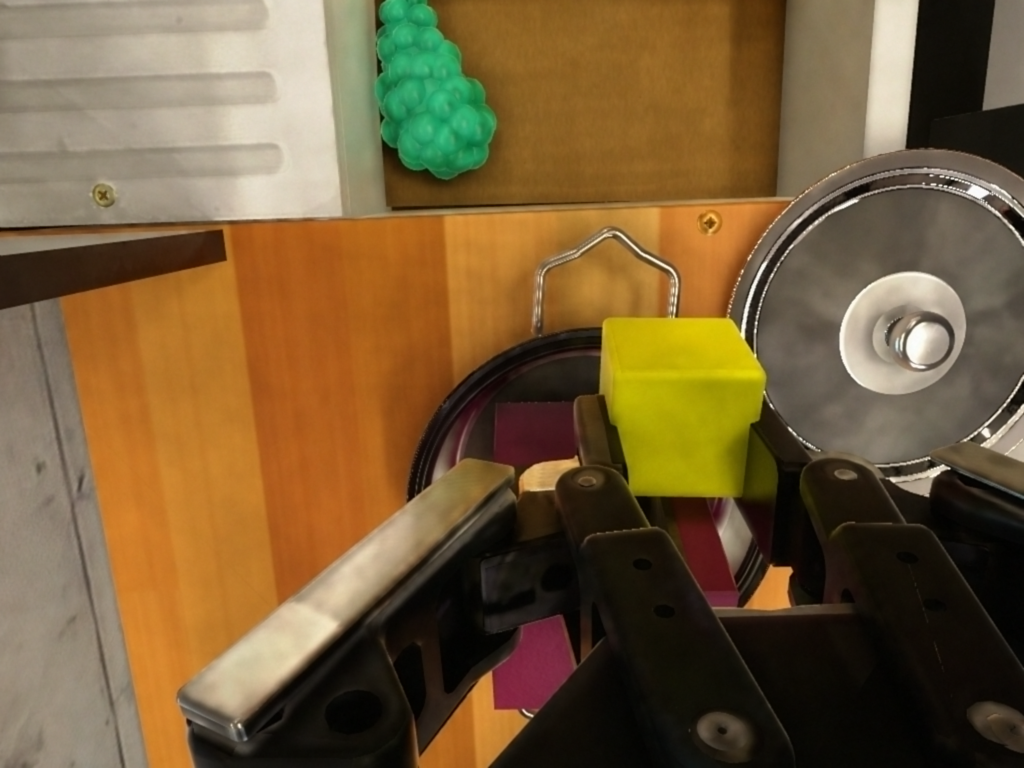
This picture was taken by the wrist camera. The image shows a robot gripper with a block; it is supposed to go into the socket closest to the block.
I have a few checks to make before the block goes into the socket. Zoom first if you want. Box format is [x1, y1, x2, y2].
[440, 230, 930, 720]
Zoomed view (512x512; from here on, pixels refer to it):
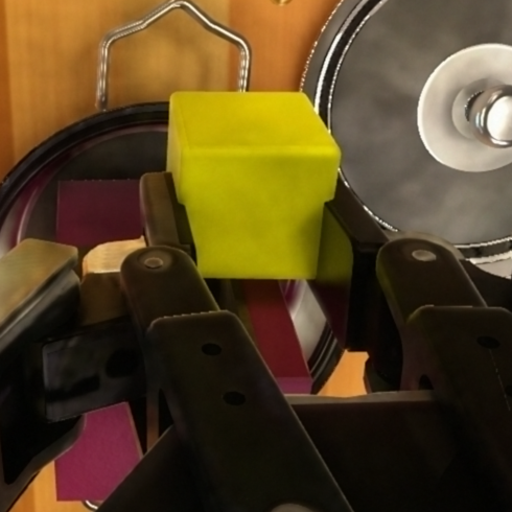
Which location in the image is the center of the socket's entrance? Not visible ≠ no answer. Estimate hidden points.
[159, 297]
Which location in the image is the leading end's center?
[236, 241]
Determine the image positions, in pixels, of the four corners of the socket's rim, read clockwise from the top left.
[84, 252], [222, 249], [248, 351], [85, 353]
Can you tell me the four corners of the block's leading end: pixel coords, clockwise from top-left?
[164, 207], [290, 208], [322, 282], [174, 280]
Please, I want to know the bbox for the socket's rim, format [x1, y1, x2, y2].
[84, 249, 248, 353]
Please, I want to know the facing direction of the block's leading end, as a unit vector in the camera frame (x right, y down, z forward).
[0.01, 0.90, 0.45]
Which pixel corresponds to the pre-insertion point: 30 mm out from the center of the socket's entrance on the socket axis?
[164, 179]
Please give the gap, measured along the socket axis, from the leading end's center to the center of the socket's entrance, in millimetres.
9 mm
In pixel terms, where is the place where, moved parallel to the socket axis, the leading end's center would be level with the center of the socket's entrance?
[233, 274]
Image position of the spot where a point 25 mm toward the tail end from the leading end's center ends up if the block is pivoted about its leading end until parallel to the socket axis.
[247, 140]
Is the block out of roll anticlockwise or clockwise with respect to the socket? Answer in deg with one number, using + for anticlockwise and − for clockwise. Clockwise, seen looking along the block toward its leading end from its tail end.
-1
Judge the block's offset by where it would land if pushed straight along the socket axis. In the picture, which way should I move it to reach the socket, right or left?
left
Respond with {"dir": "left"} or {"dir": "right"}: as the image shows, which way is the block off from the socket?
{"dir": "right"}
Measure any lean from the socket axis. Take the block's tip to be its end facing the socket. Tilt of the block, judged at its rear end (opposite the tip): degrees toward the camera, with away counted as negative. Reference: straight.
-5°
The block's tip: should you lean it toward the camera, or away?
away
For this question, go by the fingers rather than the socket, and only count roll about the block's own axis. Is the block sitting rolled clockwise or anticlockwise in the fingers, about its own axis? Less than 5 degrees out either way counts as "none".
none
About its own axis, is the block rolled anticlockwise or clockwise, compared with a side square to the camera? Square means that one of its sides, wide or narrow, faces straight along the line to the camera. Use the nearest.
Anticlockwise
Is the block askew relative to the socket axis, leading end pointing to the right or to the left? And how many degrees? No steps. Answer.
0 degrees
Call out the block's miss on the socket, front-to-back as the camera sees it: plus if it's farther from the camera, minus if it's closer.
+10 mm
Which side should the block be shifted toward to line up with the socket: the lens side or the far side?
the lens side
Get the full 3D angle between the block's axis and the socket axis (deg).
5 degrees
